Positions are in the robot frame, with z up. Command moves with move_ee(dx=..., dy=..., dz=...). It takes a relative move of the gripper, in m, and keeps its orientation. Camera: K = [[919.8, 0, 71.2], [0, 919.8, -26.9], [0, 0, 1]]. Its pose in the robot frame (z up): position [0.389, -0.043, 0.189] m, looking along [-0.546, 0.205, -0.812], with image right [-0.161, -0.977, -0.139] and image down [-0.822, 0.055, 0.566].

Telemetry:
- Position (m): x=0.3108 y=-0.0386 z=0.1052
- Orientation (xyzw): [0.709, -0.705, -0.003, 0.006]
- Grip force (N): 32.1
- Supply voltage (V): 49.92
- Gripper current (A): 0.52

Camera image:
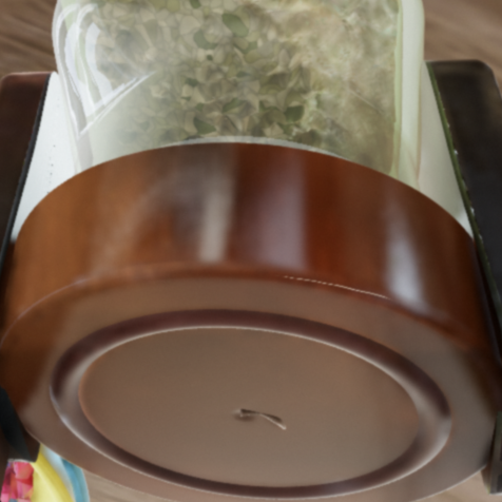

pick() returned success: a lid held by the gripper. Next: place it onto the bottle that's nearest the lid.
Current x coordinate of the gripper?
0.3108
